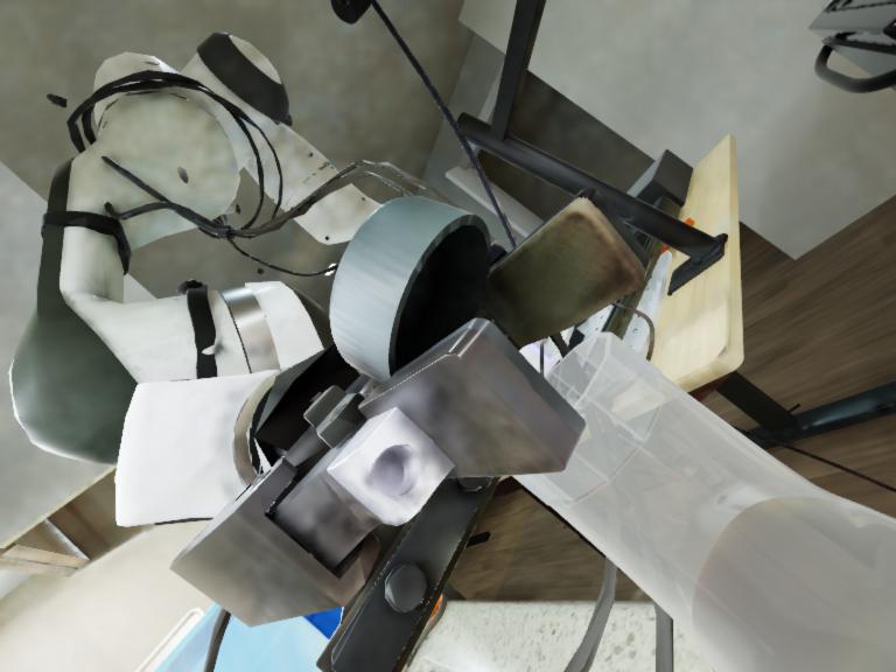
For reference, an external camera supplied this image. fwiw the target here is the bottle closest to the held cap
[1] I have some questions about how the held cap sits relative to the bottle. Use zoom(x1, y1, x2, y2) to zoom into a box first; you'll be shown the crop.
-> zoom(280, 210, 660, 590)
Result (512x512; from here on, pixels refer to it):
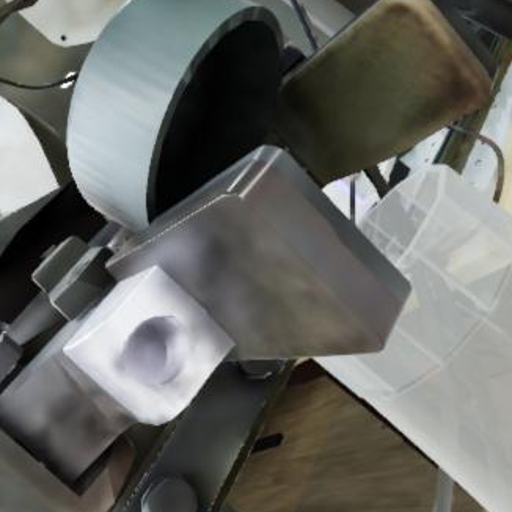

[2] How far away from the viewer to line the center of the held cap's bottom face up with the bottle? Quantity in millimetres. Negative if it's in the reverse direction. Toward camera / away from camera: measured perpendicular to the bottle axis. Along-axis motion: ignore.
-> -0.3

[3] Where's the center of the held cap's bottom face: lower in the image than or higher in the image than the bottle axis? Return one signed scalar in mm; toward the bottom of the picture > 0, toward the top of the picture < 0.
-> -0.7

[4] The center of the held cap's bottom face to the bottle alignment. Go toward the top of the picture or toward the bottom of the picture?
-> down

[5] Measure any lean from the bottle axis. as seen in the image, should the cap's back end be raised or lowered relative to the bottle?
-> it should be raised.

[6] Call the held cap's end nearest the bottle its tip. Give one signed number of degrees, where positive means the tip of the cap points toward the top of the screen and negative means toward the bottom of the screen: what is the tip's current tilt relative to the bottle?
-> 14

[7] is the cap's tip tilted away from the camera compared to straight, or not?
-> no

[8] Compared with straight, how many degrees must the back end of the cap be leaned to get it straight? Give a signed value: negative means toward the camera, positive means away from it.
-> -17°

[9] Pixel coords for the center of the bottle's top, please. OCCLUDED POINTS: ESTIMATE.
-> (364, 251)

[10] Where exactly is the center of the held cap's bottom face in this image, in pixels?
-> (226, 135)

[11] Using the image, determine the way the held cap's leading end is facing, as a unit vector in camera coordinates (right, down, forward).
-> [0.85, 0.39, -0.36]

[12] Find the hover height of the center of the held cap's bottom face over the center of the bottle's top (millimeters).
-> 28.3 mm

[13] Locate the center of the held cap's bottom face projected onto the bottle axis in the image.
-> (223, 138)
